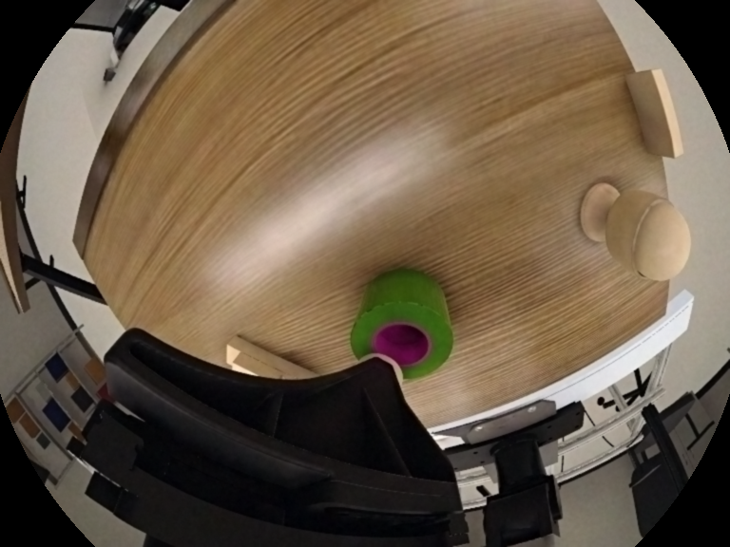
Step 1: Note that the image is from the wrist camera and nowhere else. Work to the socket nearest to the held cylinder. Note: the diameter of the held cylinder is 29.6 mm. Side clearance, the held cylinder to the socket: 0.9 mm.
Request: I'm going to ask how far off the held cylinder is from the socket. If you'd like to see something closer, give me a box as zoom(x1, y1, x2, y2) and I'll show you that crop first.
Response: zoom(320, 280, 480, 440)
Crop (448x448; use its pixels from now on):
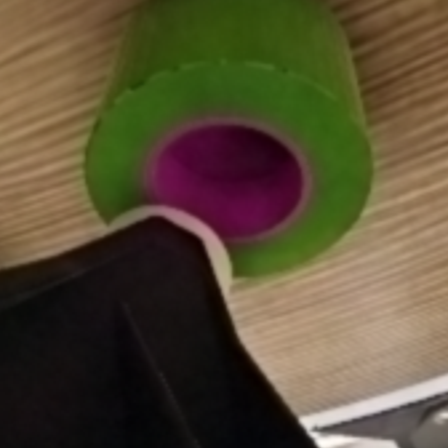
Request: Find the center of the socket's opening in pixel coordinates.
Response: (227,184)
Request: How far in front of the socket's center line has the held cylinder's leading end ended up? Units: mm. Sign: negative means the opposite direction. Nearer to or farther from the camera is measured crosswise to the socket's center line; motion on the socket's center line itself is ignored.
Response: -18
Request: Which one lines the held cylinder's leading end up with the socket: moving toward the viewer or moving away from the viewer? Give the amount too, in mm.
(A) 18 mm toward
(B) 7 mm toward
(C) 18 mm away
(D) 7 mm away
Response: A
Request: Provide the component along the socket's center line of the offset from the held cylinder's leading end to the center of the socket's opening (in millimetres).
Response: 8
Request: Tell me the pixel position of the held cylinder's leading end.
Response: (165,265)
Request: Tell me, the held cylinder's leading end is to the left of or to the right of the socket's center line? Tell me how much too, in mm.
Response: 11 mm left
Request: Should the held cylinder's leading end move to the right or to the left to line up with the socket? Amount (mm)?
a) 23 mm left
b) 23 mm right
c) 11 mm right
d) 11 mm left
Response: c
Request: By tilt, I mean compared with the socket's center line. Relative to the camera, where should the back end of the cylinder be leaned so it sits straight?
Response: Away from the camera
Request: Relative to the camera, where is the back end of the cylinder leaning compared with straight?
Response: Toward the camera
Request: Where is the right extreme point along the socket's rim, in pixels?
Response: (303,190)
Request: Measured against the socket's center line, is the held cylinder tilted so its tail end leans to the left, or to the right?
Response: left
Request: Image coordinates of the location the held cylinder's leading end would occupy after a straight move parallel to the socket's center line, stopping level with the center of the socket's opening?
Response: (168,240)
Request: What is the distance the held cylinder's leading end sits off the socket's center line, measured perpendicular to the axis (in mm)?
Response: 21
